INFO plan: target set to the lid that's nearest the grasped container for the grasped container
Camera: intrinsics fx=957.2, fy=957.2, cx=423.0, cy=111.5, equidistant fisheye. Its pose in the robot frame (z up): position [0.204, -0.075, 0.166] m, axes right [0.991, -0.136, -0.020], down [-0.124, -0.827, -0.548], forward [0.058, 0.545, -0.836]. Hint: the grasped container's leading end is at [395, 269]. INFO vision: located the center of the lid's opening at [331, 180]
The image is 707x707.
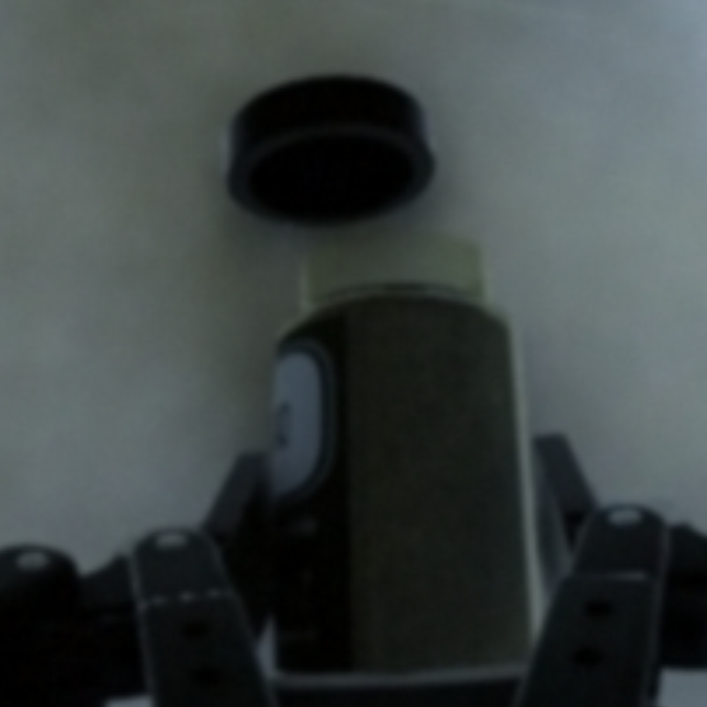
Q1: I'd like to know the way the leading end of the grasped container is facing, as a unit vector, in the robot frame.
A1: [0.10, 1.00, 0.01]
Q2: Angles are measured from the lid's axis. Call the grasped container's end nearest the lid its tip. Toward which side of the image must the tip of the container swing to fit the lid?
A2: Left
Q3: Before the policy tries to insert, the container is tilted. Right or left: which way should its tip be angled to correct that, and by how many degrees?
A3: Left, 6 degrees
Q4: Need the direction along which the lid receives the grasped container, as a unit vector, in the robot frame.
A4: [0.00, 1.00, 0.01]
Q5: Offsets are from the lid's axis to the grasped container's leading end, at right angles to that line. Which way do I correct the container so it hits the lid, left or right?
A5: left
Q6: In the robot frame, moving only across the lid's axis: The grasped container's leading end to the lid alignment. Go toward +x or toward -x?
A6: -x
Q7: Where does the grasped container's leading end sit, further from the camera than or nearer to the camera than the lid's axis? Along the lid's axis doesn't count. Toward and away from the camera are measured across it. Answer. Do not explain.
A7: nearer
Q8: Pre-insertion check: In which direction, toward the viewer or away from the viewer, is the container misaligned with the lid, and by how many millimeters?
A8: Toward the viewer, 10.9 mm
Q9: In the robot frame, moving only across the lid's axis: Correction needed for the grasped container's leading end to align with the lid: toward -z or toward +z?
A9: -z
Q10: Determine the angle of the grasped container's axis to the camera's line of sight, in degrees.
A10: 66 degrees
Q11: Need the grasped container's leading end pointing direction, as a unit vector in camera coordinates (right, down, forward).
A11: [-0.04, -0.84, 0.54]
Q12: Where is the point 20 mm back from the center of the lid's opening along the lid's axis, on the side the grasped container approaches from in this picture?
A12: [340, 266]
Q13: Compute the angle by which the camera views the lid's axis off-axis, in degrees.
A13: 61 degrees
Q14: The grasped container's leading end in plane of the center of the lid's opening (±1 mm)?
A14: no
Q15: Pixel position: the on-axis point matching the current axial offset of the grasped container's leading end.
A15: [343, 297]
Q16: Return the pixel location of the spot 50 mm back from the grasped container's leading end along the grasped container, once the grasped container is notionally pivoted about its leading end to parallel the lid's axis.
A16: [432, 533]
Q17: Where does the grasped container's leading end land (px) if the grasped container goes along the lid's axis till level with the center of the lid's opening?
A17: [379, 147]
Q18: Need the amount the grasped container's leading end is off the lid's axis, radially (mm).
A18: 15.1 mm
